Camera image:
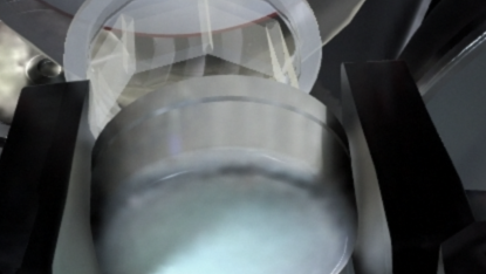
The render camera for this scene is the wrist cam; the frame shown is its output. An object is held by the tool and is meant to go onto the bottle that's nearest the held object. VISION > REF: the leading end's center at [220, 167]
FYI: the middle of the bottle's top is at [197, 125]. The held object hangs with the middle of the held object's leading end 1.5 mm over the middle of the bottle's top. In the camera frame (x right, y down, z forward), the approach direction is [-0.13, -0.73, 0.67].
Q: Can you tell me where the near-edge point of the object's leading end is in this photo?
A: [211, 71]

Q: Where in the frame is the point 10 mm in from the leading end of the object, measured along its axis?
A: [226, 240]

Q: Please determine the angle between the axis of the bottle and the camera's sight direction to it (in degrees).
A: 46

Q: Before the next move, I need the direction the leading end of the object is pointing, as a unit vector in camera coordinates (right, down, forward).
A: [-0.10, -0.74, 0.67]

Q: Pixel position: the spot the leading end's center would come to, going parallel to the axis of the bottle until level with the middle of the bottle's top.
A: [219, 157]

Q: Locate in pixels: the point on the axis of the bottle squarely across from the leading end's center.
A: [198, 136]

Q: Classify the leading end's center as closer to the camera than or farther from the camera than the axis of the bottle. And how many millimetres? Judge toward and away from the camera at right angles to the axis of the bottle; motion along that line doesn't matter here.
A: 5.2 mm farther

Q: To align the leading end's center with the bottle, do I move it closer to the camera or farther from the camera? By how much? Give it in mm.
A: 5.2 mm closer

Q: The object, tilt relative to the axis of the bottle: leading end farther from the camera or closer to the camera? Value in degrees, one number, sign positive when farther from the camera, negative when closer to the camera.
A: 0

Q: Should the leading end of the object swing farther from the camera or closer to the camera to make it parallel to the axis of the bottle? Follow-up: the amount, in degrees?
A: 0 deg

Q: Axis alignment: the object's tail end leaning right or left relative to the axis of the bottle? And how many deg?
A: 1 deg left

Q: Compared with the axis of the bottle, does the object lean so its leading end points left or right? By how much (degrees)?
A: 1 deg right
